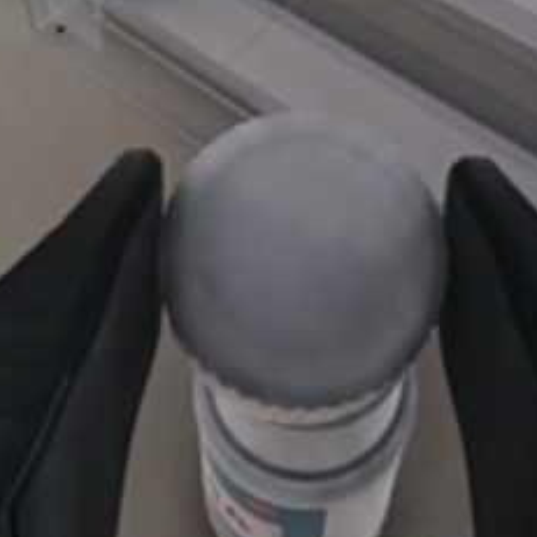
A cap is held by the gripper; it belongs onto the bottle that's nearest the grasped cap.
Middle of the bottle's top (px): (310, 323)
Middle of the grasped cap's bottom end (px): (297, 279)
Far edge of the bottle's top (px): (316, 231)
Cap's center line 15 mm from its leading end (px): (302, 252)
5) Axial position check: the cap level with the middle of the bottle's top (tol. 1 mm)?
No
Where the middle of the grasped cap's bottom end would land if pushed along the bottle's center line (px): (293, 335)
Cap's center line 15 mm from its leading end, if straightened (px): (300, 221)
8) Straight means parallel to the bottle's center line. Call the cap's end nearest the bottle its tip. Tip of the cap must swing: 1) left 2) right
2
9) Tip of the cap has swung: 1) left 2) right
1
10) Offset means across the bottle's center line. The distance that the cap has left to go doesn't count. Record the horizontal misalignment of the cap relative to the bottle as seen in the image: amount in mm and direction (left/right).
2.4 mm left
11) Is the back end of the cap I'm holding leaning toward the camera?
Yes.
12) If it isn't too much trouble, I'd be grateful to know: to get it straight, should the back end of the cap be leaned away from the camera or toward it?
Away
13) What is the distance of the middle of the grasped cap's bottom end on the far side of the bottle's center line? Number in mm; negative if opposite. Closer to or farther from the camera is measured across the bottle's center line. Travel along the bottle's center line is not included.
-2.0
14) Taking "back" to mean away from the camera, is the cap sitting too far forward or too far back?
too far forward
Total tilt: 15 degrees
